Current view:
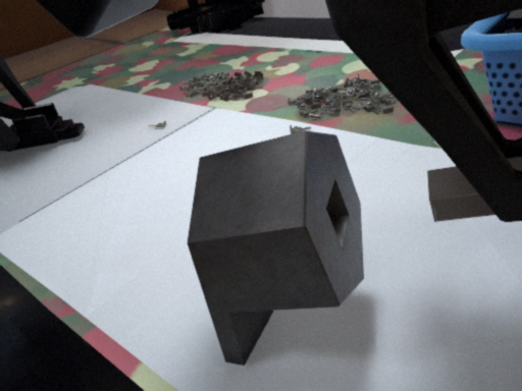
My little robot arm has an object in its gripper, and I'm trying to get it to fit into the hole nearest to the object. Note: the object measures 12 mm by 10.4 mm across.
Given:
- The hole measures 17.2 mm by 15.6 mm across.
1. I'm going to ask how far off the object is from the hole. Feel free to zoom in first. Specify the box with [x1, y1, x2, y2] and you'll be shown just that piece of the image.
[260, 70, 510, 320]
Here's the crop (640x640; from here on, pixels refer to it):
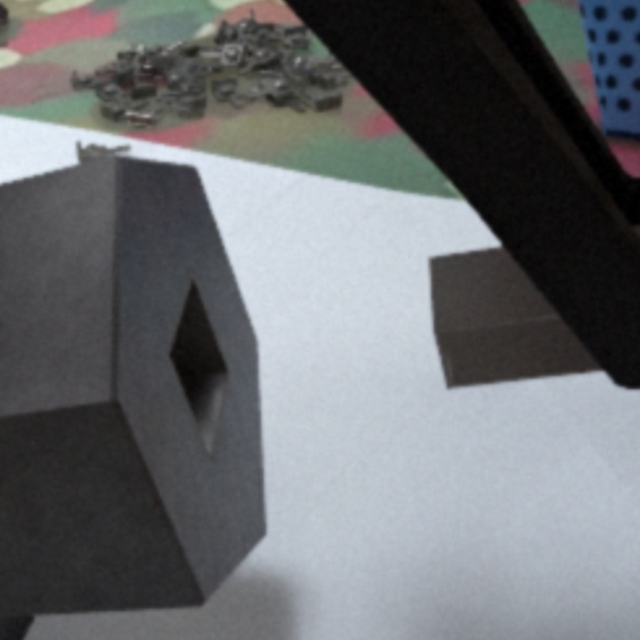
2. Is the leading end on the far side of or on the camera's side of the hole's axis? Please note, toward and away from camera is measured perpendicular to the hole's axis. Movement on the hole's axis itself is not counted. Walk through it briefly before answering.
Leading end at [437, 322], hole at [201, 364]
Gap along the axis ≈ 28.1 mm
Pushed straight in, it lands at [210, 358]
Its miss has a component of 10.5 px away from the camera
Scale that way ≈ 2.31 px/mm
Offset = 10.5 / 2.31 = 4.5 mm
Answer: Far side
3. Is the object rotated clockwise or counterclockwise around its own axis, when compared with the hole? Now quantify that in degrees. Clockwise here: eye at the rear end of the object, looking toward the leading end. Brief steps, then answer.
Across its leading end, its midline runs from [434, 287] to [439, 360]
Matched to the hole, that would run from [436, 295] to [437, 352]
So it's rolled about 12° counterclockwise
Answer: Counterclockwise, 12 deg
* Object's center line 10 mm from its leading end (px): [529, 310]
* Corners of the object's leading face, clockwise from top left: [427, 257], [442, 315], [447, 389], [431, 330]
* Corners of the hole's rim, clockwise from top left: [192, 276], [228, 371], [209, 455], [169, 355]
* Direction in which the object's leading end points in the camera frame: [-0.89, 0.14, 0.44]
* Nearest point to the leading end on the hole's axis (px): [433, 328]
